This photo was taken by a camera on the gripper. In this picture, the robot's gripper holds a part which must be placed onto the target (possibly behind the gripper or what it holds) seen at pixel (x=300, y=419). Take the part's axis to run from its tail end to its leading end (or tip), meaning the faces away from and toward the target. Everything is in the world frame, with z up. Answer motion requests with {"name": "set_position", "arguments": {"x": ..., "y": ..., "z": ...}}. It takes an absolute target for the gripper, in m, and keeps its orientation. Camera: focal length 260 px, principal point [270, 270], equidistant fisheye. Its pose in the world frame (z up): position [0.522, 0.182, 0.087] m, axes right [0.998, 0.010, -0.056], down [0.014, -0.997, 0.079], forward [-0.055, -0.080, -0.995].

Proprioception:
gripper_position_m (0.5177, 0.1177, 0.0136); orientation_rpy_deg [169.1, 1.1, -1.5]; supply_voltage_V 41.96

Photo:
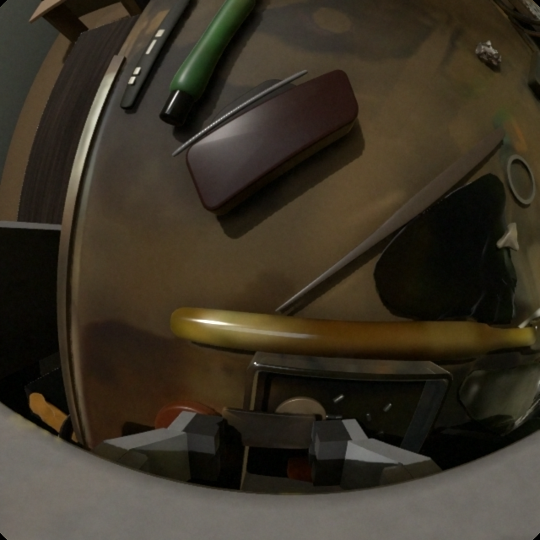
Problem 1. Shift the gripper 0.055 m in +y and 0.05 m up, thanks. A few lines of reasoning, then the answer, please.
Now at (0.5177, 0.1177, 0.0136)
Move by (0.0000, 0.0550, 0.0500)
x: 0.5177 + 0.0000 = 0.5177
y: 0.1177 + 0.0550 = 0.1727
z: 0.0136 + 0.0500 = 0.0636
Answer: {"name": "set_position", "arguments": {"x": 0.5177, "y": 0.1727, "z": 0.0636}}
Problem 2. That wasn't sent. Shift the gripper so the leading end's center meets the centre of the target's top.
{"name": "set_position", "arguments": {"x": 0.5291, "y": 0.1143, "z": 0.0040}}
